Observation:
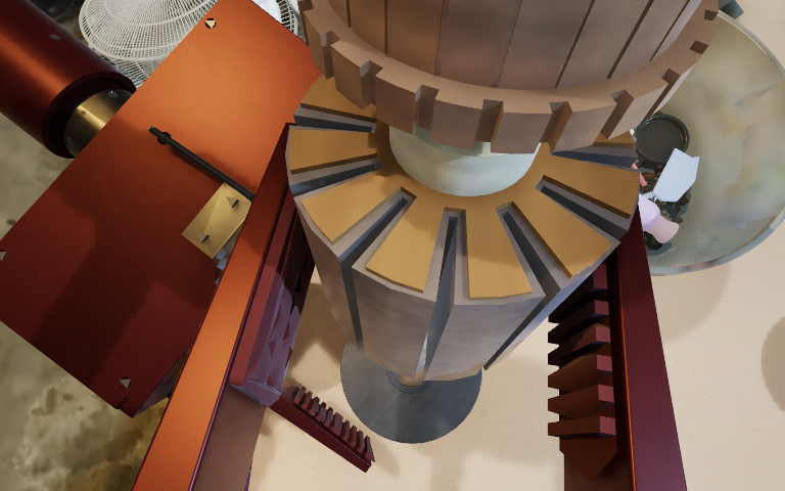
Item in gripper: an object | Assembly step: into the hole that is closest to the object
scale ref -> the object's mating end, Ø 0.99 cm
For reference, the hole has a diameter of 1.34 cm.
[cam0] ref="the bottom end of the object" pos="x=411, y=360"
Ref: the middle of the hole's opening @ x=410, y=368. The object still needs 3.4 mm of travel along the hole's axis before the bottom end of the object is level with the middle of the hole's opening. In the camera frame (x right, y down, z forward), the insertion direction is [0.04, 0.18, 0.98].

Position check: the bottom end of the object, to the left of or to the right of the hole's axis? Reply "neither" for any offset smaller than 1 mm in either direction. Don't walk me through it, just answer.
neither

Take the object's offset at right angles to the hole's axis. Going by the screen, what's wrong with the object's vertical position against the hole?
It's high

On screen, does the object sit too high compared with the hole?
Yes

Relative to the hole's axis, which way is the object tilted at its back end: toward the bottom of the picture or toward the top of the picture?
Up

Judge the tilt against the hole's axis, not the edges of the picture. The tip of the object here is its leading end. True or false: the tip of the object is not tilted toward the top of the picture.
True

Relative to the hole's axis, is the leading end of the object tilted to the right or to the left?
Left

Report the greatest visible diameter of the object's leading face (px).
26

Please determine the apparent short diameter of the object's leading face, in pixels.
26

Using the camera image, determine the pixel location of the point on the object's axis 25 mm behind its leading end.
x=415, y=342

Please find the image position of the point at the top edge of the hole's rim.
x=410, y=349

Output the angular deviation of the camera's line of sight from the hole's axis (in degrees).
6

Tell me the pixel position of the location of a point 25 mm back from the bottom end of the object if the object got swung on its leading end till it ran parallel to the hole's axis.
x=411, y=367

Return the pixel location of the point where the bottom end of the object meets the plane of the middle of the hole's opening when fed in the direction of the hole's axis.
x=411, y=359
